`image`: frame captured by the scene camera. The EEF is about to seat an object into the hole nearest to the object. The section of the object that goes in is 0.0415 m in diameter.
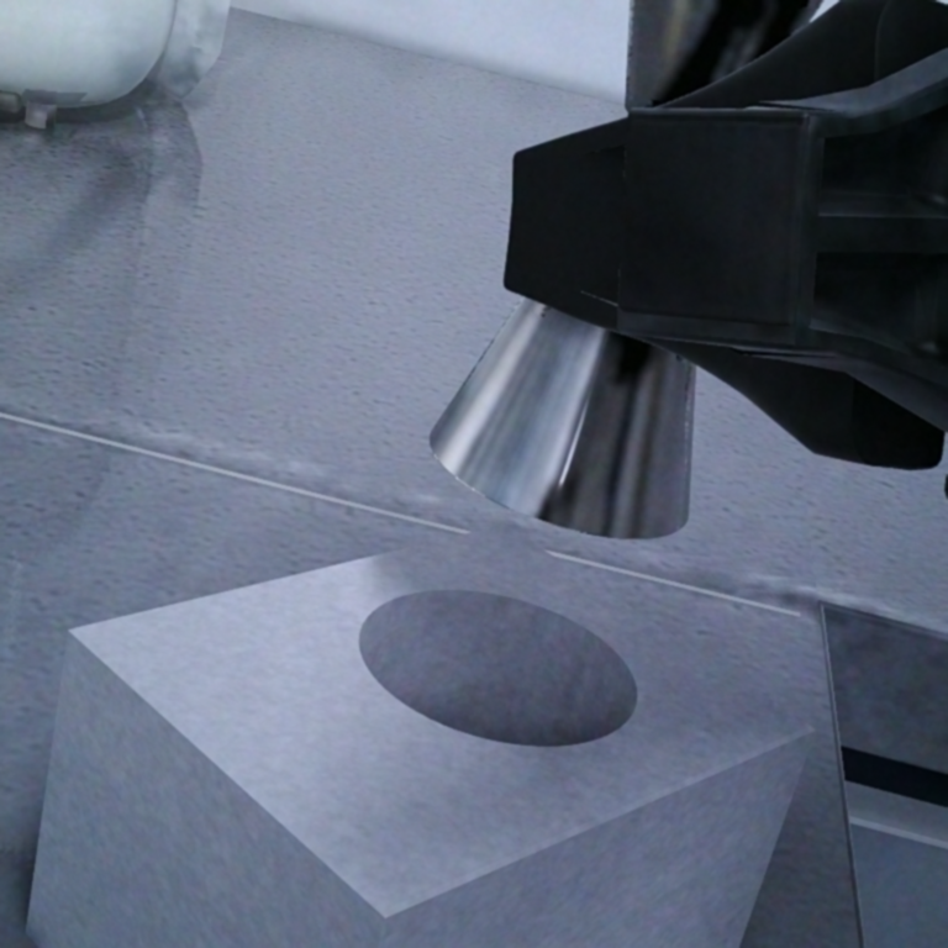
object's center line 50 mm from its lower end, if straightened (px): x=641, y=161
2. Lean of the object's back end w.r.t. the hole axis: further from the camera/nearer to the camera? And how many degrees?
further, 3.1 deg
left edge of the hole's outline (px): x=361, y=626
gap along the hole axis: 28.3 mm
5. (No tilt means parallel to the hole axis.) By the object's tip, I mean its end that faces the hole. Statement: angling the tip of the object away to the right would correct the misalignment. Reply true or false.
true
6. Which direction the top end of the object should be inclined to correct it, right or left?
It should be inclined to the left.
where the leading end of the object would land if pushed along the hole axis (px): x=517, y=632
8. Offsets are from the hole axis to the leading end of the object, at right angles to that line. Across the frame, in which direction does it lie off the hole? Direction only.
right
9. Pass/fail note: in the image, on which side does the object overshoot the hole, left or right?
Right
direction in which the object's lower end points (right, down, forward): [-0.28, 0.89, 0.36]
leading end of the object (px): x=559, y=474
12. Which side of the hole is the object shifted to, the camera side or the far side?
The far side, 10.9 mm.
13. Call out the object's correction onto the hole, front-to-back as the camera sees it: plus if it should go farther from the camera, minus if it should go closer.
-10.9 mm
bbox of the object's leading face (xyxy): [428, 416, 687, 540]
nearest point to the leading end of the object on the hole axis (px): x=541, y=500
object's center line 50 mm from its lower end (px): x=663, y=163
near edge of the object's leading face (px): x=547, y=524
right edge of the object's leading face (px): x=688, y=516
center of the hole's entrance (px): x=498, y=662
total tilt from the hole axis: 4.7 deg
